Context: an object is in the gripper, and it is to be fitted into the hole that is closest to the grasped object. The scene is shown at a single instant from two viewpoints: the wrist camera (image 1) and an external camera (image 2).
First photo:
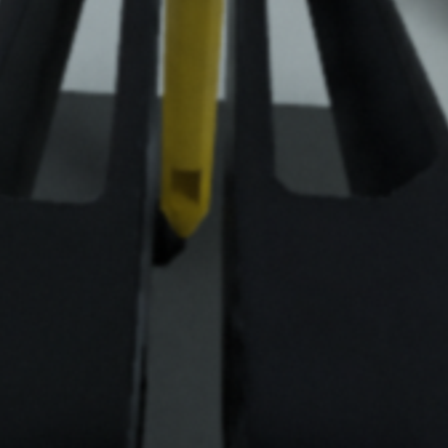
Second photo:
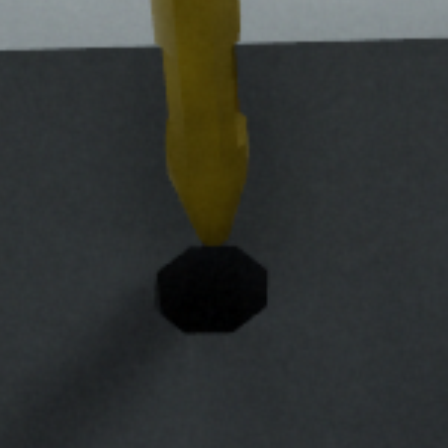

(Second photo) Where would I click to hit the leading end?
[214, 236]

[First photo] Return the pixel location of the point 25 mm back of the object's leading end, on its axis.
[187, 150]

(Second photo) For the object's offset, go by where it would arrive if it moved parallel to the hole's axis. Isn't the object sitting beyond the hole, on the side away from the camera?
Yes

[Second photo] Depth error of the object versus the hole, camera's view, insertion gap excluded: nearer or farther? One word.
farther

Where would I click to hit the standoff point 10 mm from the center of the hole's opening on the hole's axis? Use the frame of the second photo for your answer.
[203, 215]

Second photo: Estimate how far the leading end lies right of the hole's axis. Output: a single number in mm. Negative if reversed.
+1

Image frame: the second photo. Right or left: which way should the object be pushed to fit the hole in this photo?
It should be pushed to the left.

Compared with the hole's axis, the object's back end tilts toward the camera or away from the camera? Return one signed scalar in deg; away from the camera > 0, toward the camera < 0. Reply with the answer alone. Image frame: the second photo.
-1

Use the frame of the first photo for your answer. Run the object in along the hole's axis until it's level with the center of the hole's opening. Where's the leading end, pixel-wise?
[183, 235]

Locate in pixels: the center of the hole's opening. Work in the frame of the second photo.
[211, 289]

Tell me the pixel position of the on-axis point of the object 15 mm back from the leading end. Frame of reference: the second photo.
[205, 122]

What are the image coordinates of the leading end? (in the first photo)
[183, 229]

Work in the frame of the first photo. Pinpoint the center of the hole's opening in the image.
[153, 232]

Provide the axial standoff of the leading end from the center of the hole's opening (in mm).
2

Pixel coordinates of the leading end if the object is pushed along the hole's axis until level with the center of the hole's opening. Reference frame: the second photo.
[215, 250]
